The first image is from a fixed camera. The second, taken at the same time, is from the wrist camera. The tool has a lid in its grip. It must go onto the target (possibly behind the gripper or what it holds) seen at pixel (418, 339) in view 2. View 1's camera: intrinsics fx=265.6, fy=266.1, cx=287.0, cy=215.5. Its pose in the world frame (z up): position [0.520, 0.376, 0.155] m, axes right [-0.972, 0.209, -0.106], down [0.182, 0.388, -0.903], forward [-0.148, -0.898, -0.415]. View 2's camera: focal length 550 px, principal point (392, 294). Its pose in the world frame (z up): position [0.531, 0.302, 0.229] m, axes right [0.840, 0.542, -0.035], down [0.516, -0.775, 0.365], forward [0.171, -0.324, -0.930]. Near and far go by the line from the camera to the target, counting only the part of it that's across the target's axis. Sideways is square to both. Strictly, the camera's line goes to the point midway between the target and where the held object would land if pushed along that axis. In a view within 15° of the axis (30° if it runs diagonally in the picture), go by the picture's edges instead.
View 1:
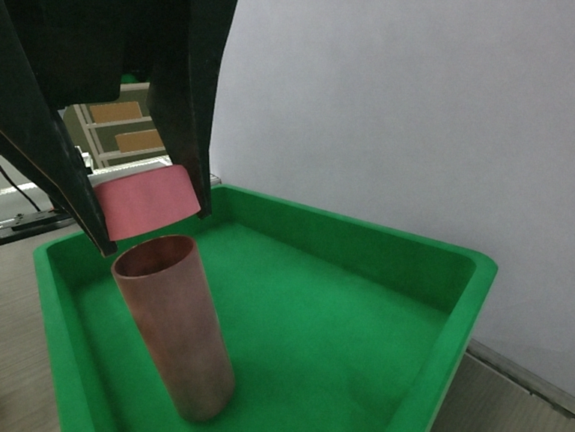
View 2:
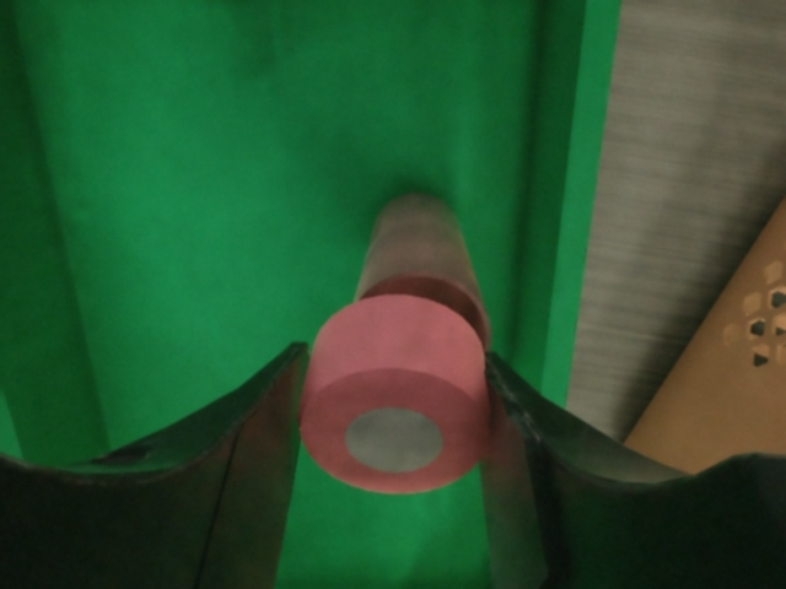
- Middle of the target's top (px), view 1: (155, 253)
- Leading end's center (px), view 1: (157, 222)
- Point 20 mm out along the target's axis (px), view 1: (143, 219)
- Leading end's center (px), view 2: (397, 364)
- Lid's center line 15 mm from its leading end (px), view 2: (395, 407)
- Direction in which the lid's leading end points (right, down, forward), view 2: [0.04, -0.58, 0.81]
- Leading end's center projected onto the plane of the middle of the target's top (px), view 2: (399, 337)
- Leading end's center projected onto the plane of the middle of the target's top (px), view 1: (166, 249)
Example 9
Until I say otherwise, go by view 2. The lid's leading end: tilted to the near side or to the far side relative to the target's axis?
Near side
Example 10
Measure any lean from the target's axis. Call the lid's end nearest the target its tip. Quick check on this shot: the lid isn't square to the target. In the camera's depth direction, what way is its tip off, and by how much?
Toward the camera, 14°
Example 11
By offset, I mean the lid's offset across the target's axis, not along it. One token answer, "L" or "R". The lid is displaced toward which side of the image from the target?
L
